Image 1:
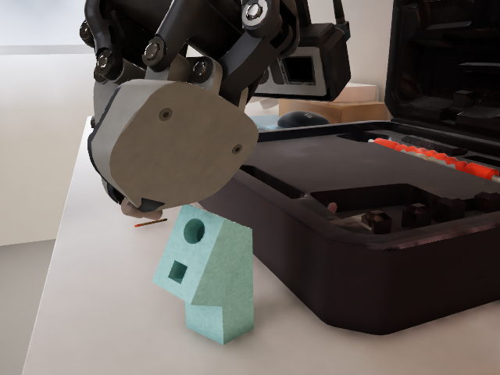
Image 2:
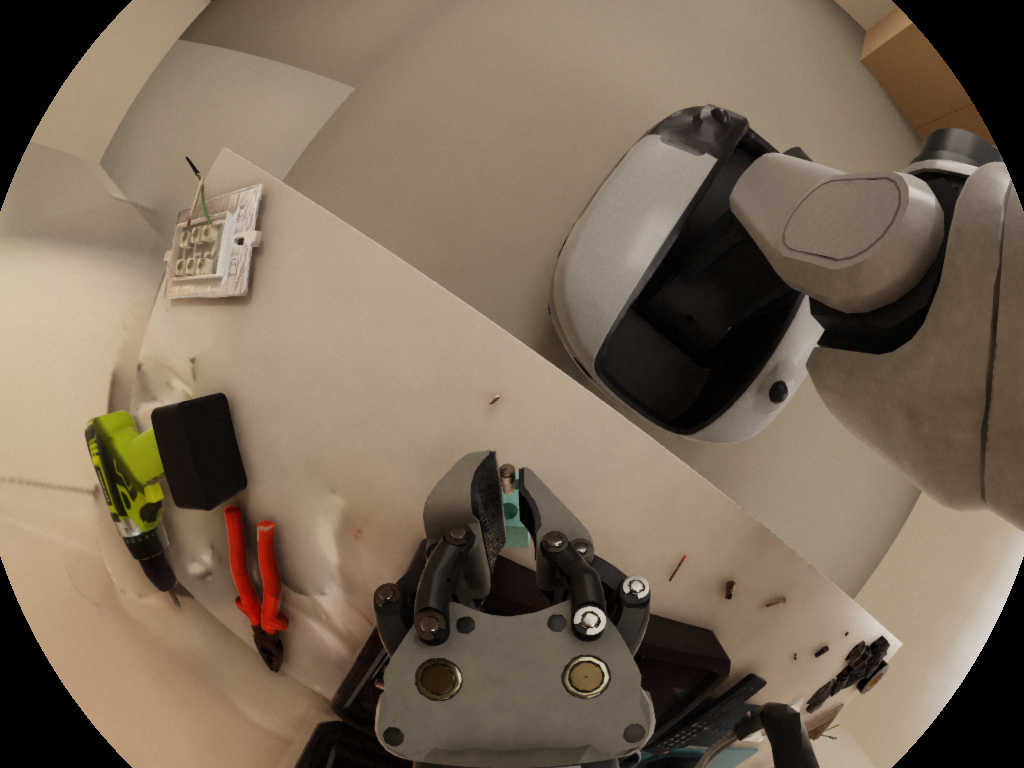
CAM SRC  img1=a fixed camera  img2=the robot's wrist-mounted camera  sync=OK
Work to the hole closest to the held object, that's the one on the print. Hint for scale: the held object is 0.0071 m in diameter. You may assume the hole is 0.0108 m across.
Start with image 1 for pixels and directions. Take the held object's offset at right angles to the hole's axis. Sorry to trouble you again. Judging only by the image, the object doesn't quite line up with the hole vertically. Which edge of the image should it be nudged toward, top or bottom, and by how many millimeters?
Bottom, 2.6 mm
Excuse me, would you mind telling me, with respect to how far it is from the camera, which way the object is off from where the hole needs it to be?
Too far from the camera
